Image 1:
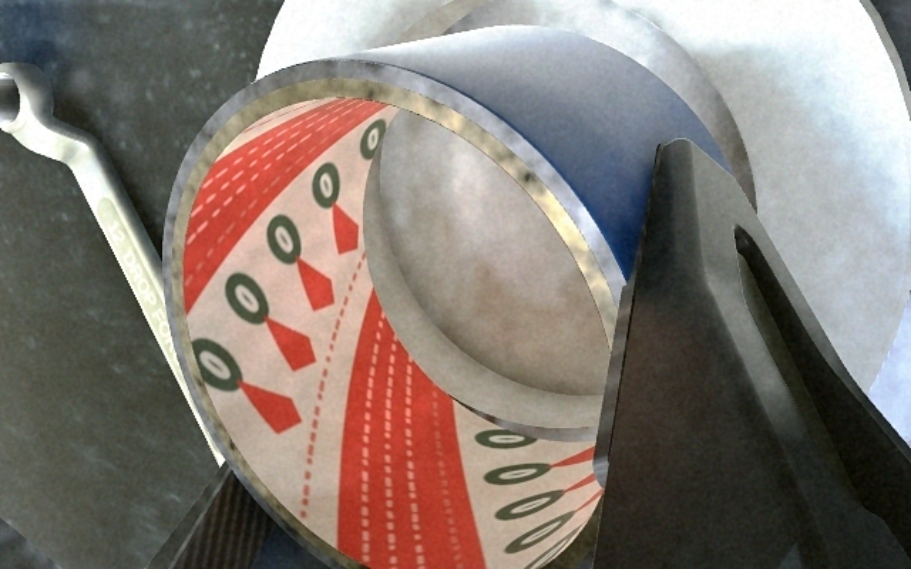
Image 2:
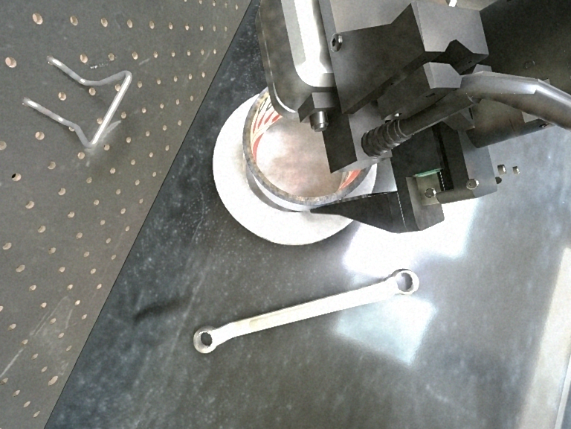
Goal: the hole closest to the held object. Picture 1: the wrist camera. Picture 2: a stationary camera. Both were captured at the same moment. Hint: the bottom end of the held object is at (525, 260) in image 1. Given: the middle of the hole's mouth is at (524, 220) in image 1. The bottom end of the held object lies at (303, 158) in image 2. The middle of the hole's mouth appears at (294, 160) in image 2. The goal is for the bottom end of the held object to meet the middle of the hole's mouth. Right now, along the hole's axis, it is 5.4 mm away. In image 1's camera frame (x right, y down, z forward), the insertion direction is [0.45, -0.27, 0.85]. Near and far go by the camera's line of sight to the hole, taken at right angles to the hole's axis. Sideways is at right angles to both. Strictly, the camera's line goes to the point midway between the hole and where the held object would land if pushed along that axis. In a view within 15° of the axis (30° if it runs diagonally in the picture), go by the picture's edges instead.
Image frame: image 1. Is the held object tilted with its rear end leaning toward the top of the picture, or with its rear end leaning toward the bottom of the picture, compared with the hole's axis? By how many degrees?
1° down
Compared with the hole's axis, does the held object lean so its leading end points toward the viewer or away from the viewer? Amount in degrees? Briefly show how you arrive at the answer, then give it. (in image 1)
If it were straight, the held object would be seen about 27° from end-on
It's seen about 33° from end-on
Its rear end leans 33 - 27 = 6° away from the viewer, so its leading end points toward the viewer
Final answer: 6° toward
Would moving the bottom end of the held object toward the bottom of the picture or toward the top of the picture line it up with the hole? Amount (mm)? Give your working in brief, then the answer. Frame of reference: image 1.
Leading end at (525, 260), hole at (524, 220)
Gap along the axis ≈ 5.4 mm
Pushed straight in, it lands at (535, 253)
Its miss has a component of 34.4 px toward the bottom of the picture
Scale that way ≈ 5.3 px/mm
Offset = 34.4 / 5.3 = 6.5 mm
Final answer: 6.5 mm up
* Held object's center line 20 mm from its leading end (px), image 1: (470, 295)
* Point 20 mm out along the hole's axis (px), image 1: (478, 244)
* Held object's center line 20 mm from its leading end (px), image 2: (305, 150)
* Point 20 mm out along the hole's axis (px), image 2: (295, 151)
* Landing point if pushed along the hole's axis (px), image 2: (302, 160)
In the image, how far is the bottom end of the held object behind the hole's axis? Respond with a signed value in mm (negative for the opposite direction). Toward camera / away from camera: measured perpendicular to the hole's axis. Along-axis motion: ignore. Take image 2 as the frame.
+0.9
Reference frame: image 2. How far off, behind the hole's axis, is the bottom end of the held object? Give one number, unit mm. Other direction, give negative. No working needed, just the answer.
+0.9
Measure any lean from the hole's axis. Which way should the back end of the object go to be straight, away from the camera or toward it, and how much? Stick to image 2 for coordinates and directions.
Away from the camera, 5 degrees.
